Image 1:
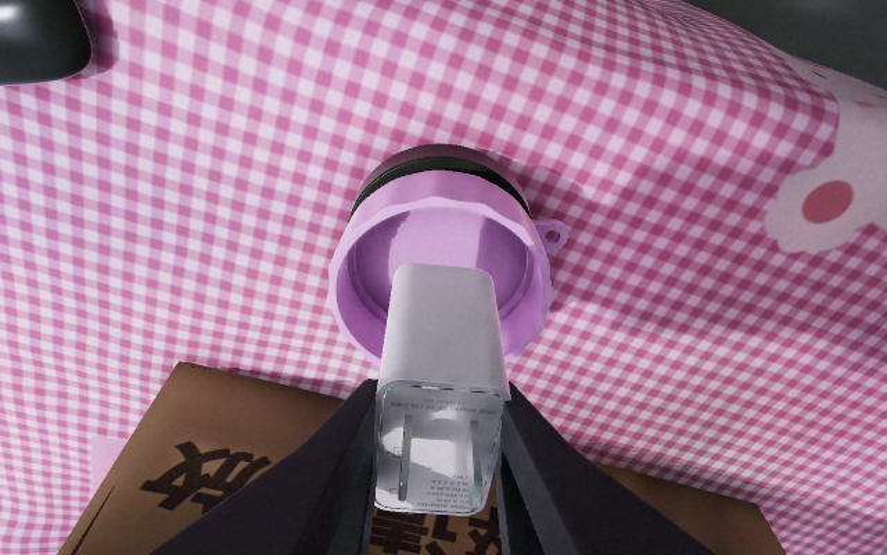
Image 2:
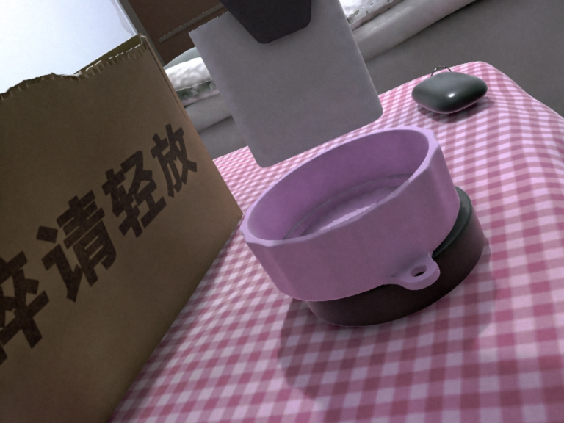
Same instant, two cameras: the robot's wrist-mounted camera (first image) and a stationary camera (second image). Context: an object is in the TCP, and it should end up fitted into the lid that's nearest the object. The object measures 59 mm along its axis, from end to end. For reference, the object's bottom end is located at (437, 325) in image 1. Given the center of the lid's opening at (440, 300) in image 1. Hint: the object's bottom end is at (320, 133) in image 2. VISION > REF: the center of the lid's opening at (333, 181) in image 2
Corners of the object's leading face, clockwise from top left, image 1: (395, 257), (495, 267), (472, 382), (386, 374)
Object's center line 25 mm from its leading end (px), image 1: (436, 389)
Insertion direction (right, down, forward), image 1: [0.01, -0.55, 0.83]
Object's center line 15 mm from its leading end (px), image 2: (300, 89)
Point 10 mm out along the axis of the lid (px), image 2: (320, 154)
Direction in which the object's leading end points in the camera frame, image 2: [0.44, 0.82, 0.36]
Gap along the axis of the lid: 15.8 mm
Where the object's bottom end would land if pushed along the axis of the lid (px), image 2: (341, 176)
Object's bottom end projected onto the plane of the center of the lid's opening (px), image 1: (438, 292)
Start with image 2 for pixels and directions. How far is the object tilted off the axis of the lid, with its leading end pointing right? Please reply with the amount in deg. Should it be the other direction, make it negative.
-1
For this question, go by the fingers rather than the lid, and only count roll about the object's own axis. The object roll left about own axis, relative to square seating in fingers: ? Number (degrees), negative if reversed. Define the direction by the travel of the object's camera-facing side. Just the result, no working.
6
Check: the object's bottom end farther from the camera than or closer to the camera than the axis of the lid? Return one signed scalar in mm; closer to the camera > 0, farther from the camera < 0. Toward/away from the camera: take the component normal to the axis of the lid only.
-0.4
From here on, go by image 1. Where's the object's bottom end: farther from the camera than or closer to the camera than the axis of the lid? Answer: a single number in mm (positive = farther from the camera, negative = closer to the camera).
-2.9
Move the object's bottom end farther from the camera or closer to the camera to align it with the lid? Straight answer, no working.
Farther
